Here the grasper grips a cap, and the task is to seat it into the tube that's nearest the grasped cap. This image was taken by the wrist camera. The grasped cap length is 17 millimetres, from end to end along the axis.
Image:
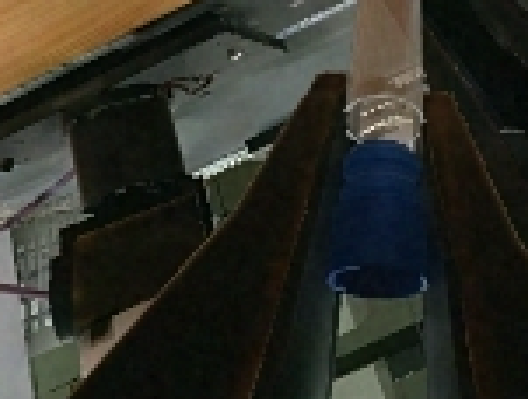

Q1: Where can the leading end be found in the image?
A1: [382, 154]
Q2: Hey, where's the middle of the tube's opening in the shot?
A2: [382, 122]
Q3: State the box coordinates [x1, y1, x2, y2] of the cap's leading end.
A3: [344, 135, 420, 171]
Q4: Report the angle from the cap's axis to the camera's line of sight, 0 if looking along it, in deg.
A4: 63.5
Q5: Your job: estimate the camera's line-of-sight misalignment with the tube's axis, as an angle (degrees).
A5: 52.2
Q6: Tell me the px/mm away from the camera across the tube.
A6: 4.4
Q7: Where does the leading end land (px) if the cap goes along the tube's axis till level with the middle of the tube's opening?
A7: [383, 131]
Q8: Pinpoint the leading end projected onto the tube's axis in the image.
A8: [381, 145]
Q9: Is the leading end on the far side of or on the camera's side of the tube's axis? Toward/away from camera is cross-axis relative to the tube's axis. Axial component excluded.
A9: far side
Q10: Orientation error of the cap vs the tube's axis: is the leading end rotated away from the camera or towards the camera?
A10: towards
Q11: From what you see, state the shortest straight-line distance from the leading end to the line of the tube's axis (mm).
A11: 2
